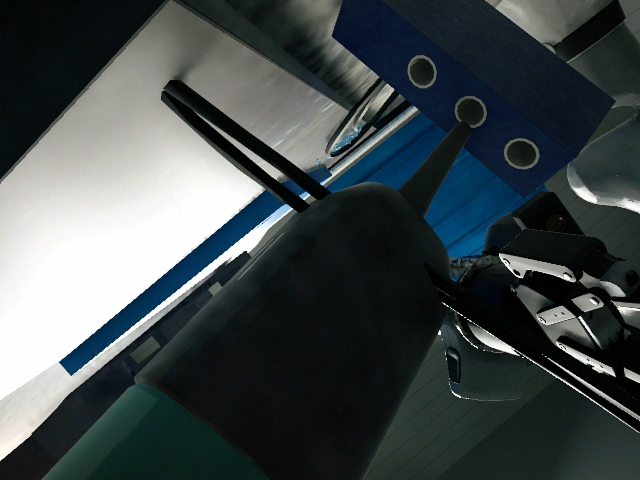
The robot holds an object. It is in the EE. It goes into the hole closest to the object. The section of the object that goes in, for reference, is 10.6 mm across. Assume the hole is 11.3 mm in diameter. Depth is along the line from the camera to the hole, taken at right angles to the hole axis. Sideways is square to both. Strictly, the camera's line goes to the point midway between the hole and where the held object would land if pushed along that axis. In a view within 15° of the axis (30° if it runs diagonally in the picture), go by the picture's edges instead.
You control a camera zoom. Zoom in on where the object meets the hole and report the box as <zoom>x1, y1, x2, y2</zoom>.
<zoom>400, 80, 510, 190</zoom>
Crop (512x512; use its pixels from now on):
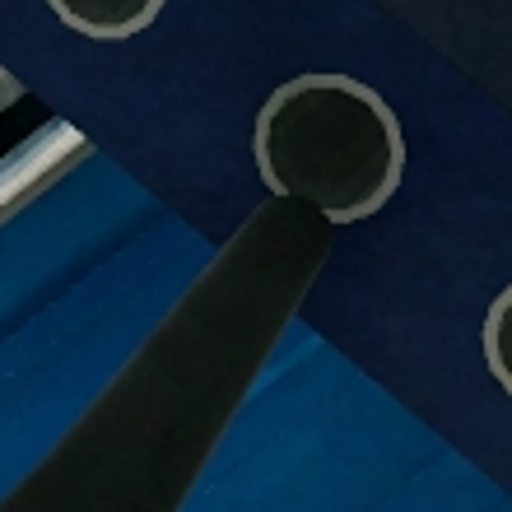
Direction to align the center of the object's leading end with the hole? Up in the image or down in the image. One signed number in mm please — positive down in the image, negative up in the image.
-3
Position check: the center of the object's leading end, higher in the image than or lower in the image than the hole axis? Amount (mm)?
Lower, 3 mm
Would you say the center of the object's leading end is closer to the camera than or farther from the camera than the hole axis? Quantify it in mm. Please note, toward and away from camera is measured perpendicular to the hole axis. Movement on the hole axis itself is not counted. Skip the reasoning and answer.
Farther, 6 mm
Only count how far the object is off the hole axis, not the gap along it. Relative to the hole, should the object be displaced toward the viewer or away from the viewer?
Toward the viewer
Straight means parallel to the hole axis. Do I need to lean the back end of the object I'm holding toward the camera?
No.
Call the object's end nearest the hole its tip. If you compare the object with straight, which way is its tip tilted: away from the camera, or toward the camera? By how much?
Away from the camera, 3 degrees
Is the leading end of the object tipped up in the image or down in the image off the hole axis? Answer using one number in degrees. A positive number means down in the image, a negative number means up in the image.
-7
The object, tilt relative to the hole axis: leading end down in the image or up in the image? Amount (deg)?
Up, 7°
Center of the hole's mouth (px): (327, 149)
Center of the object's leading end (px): (290, 233)
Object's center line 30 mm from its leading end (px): (160, 416)
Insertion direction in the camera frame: [0.64, -0.57, 0.51]
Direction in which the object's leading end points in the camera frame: [0.54, -0.64, 0.55]
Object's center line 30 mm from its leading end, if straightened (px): (116, 393)
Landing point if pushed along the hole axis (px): (307, 217)
